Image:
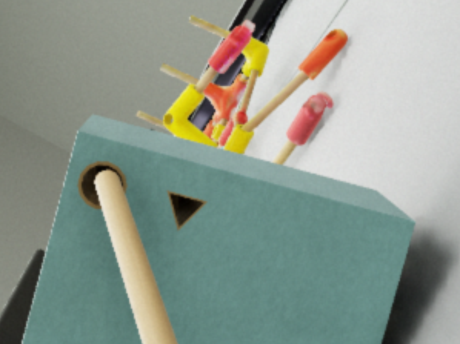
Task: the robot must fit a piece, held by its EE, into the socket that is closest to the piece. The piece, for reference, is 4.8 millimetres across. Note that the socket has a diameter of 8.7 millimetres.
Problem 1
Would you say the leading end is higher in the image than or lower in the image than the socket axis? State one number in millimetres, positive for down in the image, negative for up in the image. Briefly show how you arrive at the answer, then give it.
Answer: Leading end at (106, 180), socket at (102, 185)
Gap along the axis ≈ 16.7 mm
Pushed straight in, it lands at (112, 167)
Its miss has a component of 17.8 px up in the image
Scale that way ≈ 4.8 px/mm
Offset = 17.8 / 4.8 = 3.7 mm
Answer: -3.7

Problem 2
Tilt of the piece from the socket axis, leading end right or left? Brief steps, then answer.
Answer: Leading end at (106, 180)
30 mm back along its center line: (134, 265)
If it were straight, that would be at (94, 209)
The difference has a component of 39.6 px right
At about 6.21 px/mm, that's 39.6 / 6.21 = 6.4 mm
Its rear end leans asin(6.4 / 30) = 12° that way, so its leading end points left
Answer: Left

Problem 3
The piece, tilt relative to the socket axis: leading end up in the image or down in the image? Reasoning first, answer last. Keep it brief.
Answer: Leading end at (106, 180)
30 mm back along its center line: (134, 265)
If it were straight, that would be at (94, 209)
The difference has a component of 58.7 px down in the image
At about 6.17 px/mm, that's 58.7 / 6.17 = 9.5 mm
Its rear end leans asin(9.5 / 30) = 18° that way, so its leading end points up in the image
Answer: Up
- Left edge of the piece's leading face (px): (94, 181)
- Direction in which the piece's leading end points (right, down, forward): [-0.16, -0.35, 0.92]
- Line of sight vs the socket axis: 10°
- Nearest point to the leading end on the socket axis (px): (96, 199)
